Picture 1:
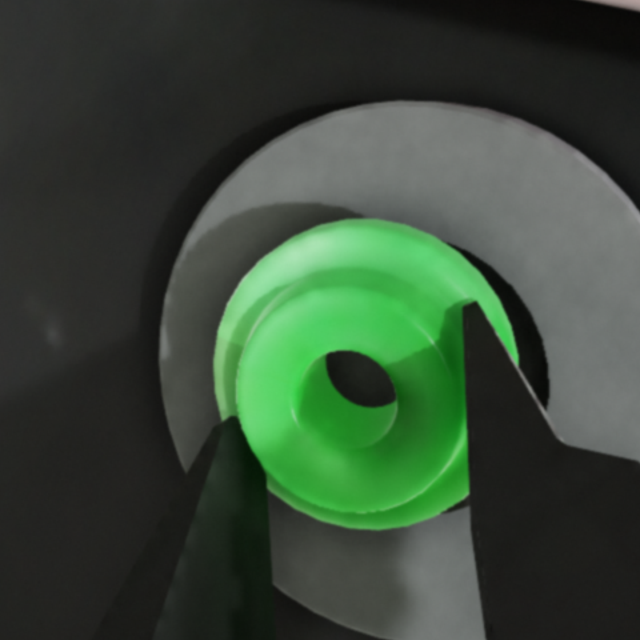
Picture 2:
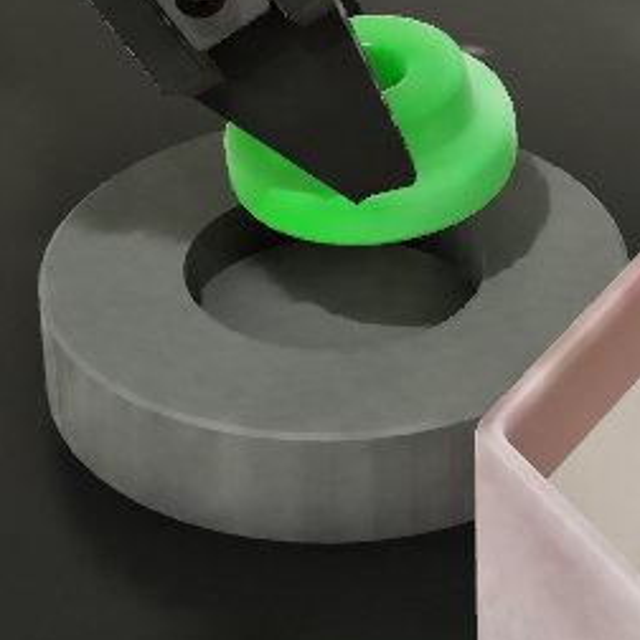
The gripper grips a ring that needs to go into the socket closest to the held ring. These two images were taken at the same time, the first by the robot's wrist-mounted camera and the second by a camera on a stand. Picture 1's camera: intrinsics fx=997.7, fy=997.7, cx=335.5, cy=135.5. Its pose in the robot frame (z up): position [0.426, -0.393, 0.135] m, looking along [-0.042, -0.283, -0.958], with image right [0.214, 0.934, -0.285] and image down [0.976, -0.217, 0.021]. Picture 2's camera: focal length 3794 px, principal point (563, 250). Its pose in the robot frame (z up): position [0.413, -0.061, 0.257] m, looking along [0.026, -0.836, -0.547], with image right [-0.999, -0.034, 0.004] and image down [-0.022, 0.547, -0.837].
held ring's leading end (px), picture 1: (369, 363)
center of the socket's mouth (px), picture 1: (405, 374)
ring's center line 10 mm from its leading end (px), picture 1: (351, 392)
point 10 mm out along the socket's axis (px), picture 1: (386, 396)
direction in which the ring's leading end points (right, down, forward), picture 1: [0.22, -0.07, 0.97]
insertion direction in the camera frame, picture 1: [0.29, -0.02, 0.96]
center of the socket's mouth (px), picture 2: (334, 264)
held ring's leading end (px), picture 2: (373, 162)
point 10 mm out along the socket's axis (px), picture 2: (332, 191)
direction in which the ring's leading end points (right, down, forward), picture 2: [0.06, 0.80, 0.59]
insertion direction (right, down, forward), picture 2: [0.00, 0.84, 0.55]
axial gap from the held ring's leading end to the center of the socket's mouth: 14.0 mm
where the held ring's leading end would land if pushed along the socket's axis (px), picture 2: (376, 265)
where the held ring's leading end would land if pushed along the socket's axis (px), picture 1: (397, 336)
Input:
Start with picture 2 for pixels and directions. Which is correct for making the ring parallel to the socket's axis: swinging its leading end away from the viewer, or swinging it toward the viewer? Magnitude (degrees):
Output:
toward, 3 degrees
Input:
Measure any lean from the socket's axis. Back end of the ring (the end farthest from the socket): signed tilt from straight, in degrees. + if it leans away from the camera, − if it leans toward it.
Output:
-3°
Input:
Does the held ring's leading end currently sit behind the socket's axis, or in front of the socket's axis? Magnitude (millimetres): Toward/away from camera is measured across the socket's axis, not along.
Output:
in front, 0.5 mm
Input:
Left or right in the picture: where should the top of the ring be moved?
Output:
Right
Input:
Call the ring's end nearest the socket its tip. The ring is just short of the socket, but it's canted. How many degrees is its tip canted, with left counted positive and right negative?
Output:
-4°
